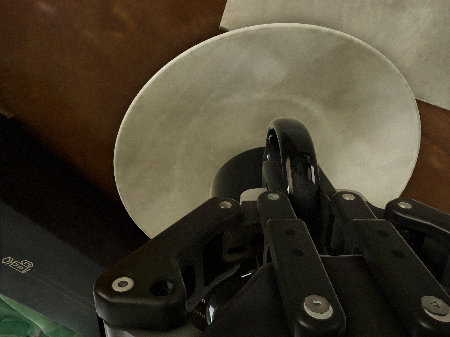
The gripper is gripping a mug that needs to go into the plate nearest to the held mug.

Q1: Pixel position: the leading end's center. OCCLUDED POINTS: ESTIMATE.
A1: (268, 192)
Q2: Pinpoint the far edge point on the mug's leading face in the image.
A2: (277, 231)
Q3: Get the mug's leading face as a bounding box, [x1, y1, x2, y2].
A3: [210, 144, 327, 232]
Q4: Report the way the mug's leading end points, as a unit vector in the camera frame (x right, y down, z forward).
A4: [0.00, -0.61, 0.79]
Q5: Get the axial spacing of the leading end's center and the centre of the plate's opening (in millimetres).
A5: 13.1 mm
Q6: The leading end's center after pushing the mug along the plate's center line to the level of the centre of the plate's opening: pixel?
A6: (265, 181)
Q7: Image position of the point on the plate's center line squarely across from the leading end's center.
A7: (269, 192)
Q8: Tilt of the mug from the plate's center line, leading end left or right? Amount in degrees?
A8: Right, 3.5°
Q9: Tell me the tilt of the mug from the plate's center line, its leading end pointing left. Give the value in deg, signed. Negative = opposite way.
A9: -3.5
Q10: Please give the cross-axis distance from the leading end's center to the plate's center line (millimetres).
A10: 1.0 mm
